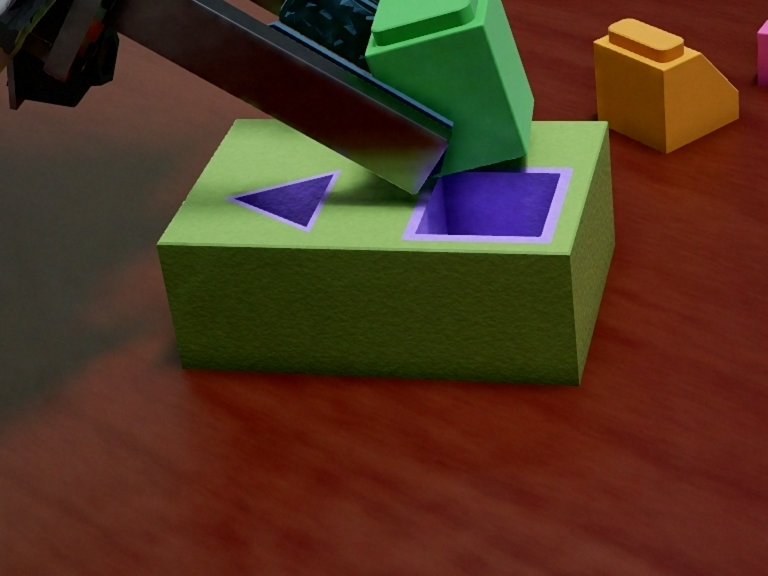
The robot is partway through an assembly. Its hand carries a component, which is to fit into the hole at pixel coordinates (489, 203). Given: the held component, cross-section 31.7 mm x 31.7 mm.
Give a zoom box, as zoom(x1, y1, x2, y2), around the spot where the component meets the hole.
zoom(230, 0, 640, 410)
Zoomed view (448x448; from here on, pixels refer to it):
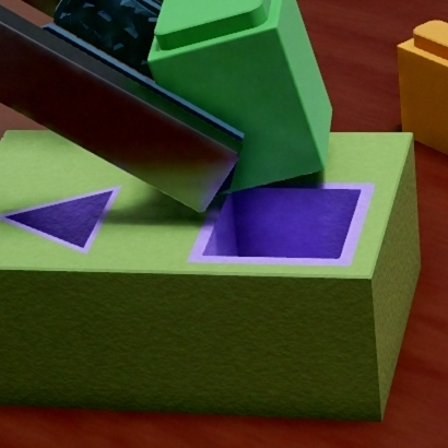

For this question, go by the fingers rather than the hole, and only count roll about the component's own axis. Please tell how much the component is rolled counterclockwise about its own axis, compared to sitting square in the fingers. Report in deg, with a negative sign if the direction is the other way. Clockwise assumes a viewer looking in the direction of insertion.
6.2

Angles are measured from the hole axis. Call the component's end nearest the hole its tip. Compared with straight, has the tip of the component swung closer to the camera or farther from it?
closer

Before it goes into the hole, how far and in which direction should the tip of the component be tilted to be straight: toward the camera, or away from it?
1.6° away from the camera

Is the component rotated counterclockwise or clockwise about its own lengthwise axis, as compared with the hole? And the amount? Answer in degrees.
6.5° counterclockwise

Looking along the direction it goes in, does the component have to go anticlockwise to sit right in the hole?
No

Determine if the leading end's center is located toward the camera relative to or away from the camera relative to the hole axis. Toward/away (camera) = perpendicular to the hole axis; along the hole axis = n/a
away

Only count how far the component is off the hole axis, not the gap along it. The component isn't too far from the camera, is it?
Yes, it is.

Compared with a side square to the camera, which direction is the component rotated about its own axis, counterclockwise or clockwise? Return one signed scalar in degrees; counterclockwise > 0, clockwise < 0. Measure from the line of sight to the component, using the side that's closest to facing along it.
-13.5

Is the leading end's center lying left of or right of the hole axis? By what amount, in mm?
2.2 mm left

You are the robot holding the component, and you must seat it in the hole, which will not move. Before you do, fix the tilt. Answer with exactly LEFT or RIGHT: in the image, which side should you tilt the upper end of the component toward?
RIGHT

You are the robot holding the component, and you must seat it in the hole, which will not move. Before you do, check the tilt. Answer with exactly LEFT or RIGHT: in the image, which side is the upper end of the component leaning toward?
LEFT

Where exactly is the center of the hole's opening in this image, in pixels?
[283, 221]

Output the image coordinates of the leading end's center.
[267, 154]

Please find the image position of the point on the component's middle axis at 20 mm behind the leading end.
[241, 83]

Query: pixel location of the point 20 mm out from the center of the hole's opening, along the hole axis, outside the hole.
[275, 147]

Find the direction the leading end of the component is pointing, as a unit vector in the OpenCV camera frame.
[0.33, 0.81, 0.48]

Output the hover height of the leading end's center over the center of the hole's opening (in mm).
5.8

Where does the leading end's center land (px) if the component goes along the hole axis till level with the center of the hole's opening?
[269, 174]
